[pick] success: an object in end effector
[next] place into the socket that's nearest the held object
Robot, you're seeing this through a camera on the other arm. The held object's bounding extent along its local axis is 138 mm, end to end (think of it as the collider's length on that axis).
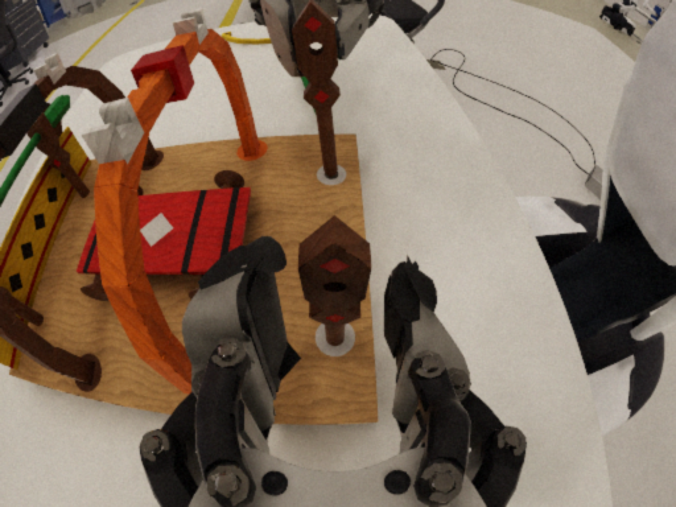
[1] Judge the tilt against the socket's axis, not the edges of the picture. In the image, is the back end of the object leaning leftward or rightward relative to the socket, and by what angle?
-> Leftward, 4.2°
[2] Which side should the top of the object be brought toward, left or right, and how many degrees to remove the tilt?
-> Right, 4.2°
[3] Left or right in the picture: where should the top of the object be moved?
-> Right
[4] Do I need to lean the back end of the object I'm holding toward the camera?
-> Yes.
